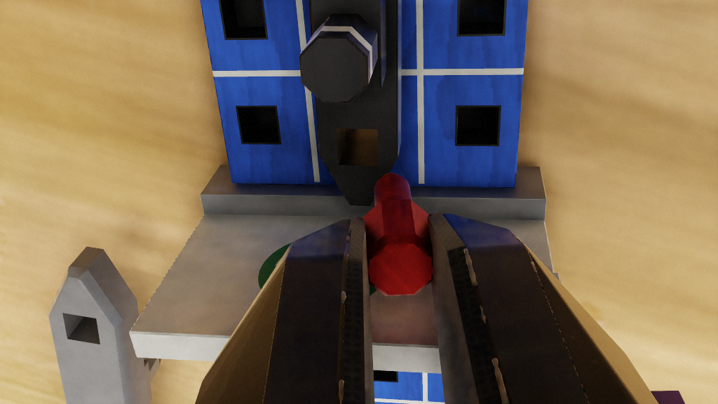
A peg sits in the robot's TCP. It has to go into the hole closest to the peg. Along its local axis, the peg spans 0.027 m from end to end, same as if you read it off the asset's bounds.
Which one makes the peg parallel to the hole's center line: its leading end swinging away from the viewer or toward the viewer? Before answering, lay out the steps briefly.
If it were straight, the peg would be seen about 30° from end-on
It's seen about 28° from end-on
Its back end leans 30 - 28 = 2° toward the viewer, so its leading end points away from the viewer
So: Toward
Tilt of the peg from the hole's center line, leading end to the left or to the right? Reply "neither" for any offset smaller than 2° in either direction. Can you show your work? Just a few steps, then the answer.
Leading end at (391, 182)
20 mm back along its center line: (397, 243)
If it were straight, that would be at (378, 244)
The difference has a component of 18.1 px to the right
At about 6.44 px/mm, that's 18.1 / 6.44 = 2.8 mm
Its back end leans asin(2.8 / 20) = 8° that way, so its leading end points to the left
So: Left
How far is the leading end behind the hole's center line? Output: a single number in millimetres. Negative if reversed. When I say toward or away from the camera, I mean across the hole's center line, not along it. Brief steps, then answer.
Leading end at (391, 182), hole at (357, 147)
Gap along the axis ≈ 5.6 mm
Pushed straight in, it lands at (394, 167)
Its miss has a component of 10.7 px away from the viewer
Scale that way ≈ 4.74 px/mm
Offset = 10.7 / 4.74 = 2.3 mm
So: 2.3
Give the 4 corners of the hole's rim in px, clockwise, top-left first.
(336, 128), (377, 129), (378, 166), (338, 165)
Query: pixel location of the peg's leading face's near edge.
(394, 169)
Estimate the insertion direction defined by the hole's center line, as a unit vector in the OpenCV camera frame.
[0.14, -0.51, 0.85]
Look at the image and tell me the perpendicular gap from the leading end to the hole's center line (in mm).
7.9
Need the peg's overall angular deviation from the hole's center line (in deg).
9
